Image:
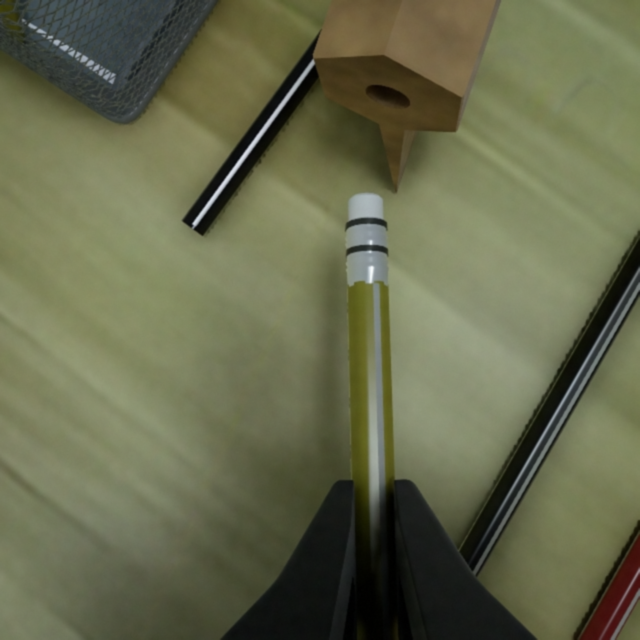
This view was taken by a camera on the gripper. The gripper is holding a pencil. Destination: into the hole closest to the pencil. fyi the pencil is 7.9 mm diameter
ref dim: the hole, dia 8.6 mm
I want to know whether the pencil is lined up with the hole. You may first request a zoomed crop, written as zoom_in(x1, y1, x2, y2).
zoom_in(230, 30, 570, 370)
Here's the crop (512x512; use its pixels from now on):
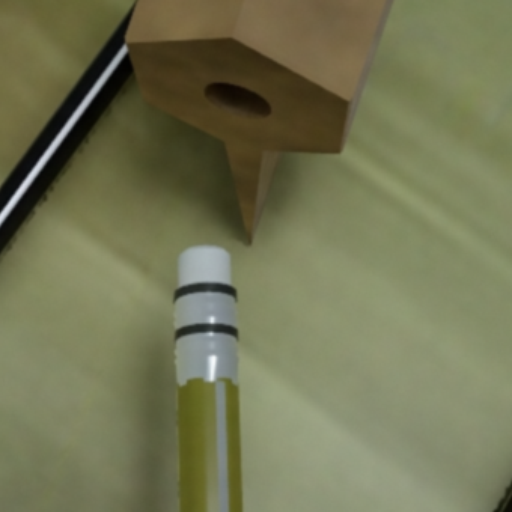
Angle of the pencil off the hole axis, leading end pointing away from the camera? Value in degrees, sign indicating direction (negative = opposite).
+9
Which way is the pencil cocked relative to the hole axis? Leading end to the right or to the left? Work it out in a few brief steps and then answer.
Leading end at (203, 253)
30 mm back along its center line: (210, 489)
If it were straight, that would be at (127, 478)
The difference has a component of 80.5 px to the right
At about 8.15 px/mm, that's 80.5 / 8.15 = 9.9 mm
Its tail end leans asin(9.9 / 30) = 19° that way, so its leading end points to the left
=> Left
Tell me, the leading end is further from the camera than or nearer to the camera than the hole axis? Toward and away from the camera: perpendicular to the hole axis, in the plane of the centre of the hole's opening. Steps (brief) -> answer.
Leading end at (203, 253), hole at (237, 101)
Gap along the axis ≈ 17.8 mm
Pushed straight in, it lands at (248, 121)
Its miss has a component of 15.2 px further from the camera
Scale that way ≈ 3.21 px/mm
Offset = 15.2 / 3.21 = 4.7 mm
=> Further
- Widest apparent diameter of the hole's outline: 70 px
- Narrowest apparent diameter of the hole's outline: 28 px
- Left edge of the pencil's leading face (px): (177, 252)
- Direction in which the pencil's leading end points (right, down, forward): [-0.01, -0.98, 0.18]
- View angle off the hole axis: 68 degrees
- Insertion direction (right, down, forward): [0.32, -0.95, 0.03]
